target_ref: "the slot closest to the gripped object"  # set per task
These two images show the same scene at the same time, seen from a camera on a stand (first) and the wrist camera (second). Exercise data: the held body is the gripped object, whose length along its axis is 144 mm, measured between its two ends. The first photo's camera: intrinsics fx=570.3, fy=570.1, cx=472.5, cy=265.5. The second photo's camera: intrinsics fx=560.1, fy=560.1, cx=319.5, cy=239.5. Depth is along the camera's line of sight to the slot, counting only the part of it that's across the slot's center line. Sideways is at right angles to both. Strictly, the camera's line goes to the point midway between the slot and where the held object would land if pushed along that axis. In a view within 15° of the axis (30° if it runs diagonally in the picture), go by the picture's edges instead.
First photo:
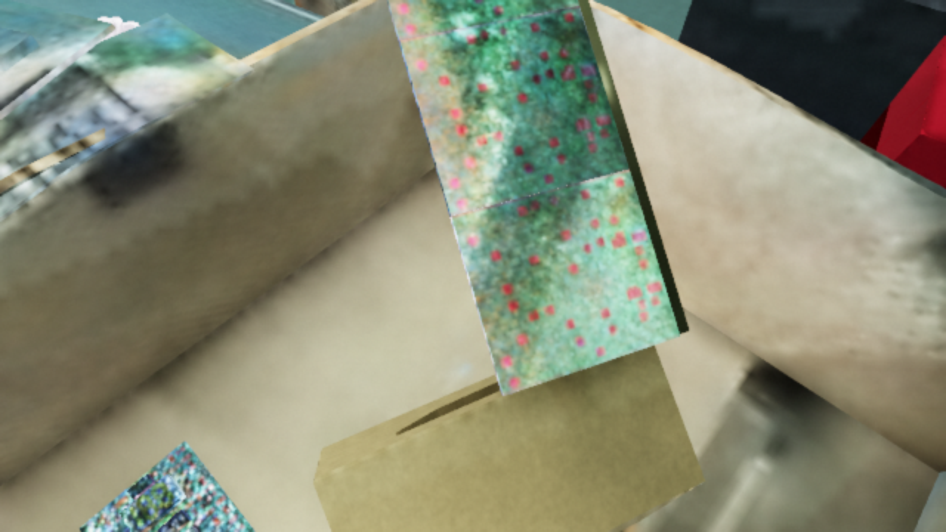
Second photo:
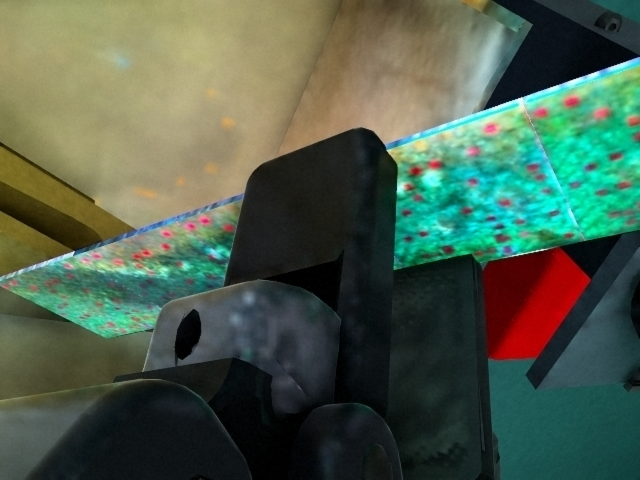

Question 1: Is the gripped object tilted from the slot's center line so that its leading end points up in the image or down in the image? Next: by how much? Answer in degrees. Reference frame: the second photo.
2.6 degrees up
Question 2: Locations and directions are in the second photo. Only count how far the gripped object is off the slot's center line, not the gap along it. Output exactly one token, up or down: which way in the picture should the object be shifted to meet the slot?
up
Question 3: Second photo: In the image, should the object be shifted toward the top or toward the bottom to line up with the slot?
Toward the top
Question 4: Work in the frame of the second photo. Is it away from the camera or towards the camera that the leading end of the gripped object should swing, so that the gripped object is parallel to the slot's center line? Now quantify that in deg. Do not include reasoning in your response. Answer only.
4.5 degrees away
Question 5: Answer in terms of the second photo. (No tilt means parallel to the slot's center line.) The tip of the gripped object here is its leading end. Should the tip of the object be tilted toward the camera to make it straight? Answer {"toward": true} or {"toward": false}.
{"toward": false}
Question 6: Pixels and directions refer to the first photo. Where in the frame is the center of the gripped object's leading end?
[598, 361]
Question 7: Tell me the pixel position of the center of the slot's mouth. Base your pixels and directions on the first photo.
[488, 390]
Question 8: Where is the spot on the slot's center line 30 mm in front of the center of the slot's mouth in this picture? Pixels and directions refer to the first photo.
[432, 240]
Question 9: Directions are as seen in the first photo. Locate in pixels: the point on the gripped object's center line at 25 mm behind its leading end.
[554, 212]
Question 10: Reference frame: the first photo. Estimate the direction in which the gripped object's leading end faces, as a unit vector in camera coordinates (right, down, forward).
[0.28, 0.96, -0.04]
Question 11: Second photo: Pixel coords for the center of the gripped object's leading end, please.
[62, 308]
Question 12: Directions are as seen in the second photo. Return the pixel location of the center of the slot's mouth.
[33, 211]
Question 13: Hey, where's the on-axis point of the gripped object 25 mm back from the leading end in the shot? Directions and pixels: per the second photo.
[131, 290]
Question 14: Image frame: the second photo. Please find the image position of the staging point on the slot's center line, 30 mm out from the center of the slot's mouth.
[101, 174]
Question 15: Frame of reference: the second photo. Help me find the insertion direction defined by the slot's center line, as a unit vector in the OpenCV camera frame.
[-0.78, 0.23, 0.58]
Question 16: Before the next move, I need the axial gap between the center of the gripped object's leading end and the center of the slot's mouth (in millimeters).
2
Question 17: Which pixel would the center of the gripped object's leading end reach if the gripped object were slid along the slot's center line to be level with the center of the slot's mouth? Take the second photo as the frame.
[59, 309]
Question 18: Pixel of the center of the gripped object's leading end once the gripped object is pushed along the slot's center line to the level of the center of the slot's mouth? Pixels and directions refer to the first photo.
[602, 371]
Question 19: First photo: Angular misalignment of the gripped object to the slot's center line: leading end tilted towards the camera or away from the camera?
Towards
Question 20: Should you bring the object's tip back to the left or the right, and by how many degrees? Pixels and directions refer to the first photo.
The right, 4.2°
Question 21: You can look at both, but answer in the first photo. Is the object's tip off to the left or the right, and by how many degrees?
The left, 4.2°
